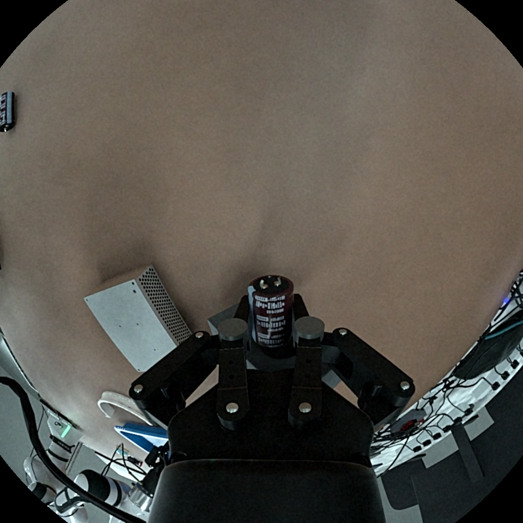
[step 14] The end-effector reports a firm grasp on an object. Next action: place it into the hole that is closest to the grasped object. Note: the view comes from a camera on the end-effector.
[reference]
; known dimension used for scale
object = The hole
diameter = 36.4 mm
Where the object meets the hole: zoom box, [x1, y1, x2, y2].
[200, 260, 320, 380]
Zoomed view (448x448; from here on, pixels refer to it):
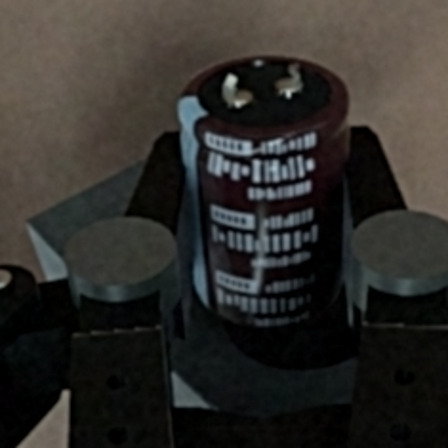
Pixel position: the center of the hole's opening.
(308, 305)
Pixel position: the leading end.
(269, 279)
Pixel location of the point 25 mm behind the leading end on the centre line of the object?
(267, 185)
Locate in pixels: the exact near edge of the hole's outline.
(320, 368)
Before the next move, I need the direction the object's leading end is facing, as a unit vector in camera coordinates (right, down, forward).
[0.05, 0.92, 0.40]
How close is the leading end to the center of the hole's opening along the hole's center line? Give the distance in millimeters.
4.8 mm
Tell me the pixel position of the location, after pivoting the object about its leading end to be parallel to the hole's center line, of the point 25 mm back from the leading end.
(252, 186)
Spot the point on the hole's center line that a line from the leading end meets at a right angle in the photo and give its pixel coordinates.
(306, 290)
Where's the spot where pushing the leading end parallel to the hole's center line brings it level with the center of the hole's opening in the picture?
(272, 294)
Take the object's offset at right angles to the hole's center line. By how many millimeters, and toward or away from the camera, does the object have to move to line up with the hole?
5.3 mm toward the camera.
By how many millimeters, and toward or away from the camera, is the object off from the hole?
5.3 mm away from the camera.
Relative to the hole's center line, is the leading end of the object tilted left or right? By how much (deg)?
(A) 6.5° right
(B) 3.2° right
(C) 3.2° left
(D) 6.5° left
D
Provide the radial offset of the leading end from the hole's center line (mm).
8.9
